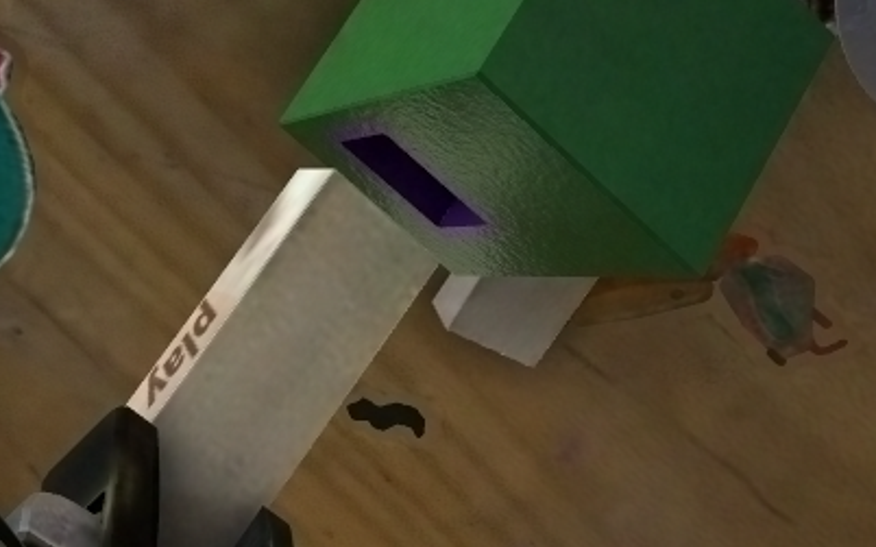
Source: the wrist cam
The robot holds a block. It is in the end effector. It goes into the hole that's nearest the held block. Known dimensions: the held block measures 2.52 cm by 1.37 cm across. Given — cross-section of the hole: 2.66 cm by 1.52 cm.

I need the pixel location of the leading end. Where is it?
[369, 213]
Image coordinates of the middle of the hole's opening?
[412, 182]
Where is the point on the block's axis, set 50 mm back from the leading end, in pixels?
[195, 456]
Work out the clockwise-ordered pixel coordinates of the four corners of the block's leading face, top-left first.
[298, 167], [335, 167], [442, 261], [399, 255]
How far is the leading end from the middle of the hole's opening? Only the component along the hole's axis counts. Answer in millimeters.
14.7 mm
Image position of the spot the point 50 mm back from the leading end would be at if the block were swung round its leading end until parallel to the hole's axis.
[209, 464]
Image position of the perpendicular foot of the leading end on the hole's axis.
[371, 247]
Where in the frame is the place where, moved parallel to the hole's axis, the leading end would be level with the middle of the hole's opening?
[412, 145]
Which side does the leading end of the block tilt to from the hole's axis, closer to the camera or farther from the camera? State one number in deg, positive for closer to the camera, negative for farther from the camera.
4.5
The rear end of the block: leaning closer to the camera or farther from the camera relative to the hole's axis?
Farther
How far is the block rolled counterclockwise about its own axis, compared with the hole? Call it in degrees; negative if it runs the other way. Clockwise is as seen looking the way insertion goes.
-0.5
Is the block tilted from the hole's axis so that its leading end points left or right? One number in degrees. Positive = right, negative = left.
3.0
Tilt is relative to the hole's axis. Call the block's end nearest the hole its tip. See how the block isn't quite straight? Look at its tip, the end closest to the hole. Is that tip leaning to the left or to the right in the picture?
Right
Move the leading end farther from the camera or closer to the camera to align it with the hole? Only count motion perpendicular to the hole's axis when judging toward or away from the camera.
Farther
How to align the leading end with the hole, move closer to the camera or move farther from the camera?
Farther
